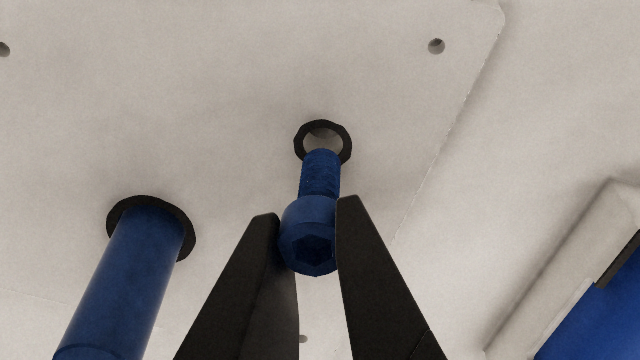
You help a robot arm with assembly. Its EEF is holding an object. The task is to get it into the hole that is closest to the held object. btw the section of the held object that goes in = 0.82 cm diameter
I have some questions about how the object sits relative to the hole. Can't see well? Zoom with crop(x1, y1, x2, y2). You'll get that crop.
crop(220, 70, 410, 260)
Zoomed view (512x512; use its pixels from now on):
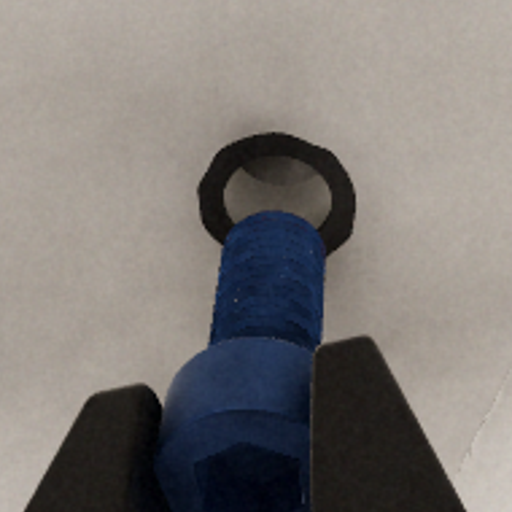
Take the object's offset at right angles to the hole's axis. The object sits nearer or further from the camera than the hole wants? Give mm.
Further, 1.5 mm.
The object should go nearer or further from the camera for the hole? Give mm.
Nearer, 1.5 mm.
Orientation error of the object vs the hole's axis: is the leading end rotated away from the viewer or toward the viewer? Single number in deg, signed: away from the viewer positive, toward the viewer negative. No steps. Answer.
0
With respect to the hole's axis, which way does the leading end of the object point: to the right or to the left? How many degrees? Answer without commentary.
Right, 1°
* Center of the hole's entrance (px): [277, 203]
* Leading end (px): [273, 250]
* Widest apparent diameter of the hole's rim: 109 px
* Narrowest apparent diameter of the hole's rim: 92 px
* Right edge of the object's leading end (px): [325, 255]
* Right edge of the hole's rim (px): [331, 207]
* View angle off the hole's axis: 32°
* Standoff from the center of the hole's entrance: 4.7 mm
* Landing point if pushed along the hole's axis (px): [276, 219]
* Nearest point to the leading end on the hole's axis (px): [274, 234]
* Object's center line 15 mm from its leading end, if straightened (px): [264, 365]
